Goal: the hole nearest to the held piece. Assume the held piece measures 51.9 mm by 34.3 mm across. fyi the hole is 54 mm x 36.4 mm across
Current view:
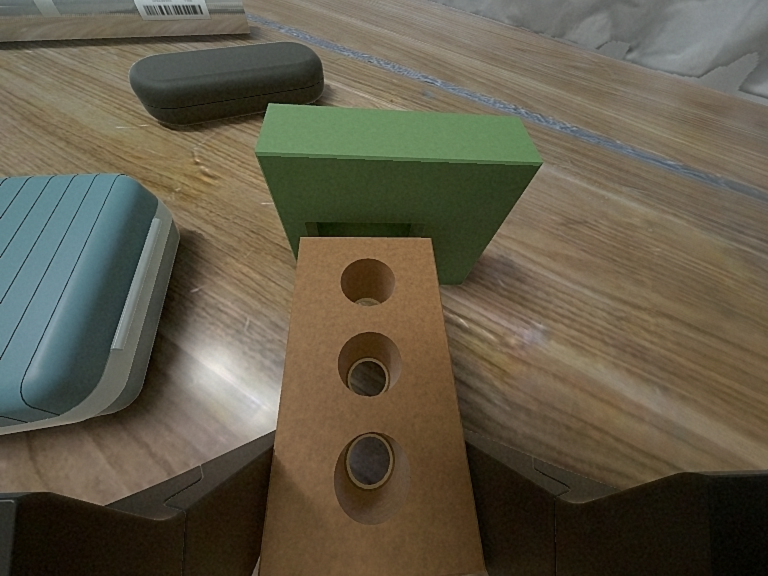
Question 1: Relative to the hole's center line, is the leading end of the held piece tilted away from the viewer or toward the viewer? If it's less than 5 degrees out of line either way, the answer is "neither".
neither
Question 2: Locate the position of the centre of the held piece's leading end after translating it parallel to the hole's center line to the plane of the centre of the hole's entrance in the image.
(366,236)
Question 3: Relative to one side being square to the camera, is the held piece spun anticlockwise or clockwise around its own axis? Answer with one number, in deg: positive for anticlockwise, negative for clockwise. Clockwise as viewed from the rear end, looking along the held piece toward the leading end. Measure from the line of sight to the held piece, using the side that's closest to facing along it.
-1.4
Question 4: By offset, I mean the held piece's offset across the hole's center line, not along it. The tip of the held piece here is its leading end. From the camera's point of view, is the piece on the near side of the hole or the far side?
The near side.
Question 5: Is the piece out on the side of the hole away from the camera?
No
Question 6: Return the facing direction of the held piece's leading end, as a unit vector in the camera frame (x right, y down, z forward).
[-0.05, -0.89, 0.46]
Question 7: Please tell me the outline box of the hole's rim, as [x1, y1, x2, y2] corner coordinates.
[304, 221, 425, 267]
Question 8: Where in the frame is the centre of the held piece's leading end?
(366,260)
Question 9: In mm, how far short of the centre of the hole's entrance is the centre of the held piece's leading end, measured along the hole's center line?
14.1 mm
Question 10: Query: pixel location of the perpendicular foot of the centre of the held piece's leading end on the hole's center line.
(366,271)
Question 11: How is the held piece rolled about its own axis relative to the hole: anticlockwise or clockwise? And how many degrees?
0.4 degrees anticlockwise
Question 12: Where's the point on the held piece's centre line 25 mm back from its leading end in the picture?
(367,311)
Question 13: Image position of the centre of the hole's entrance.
(365,247)
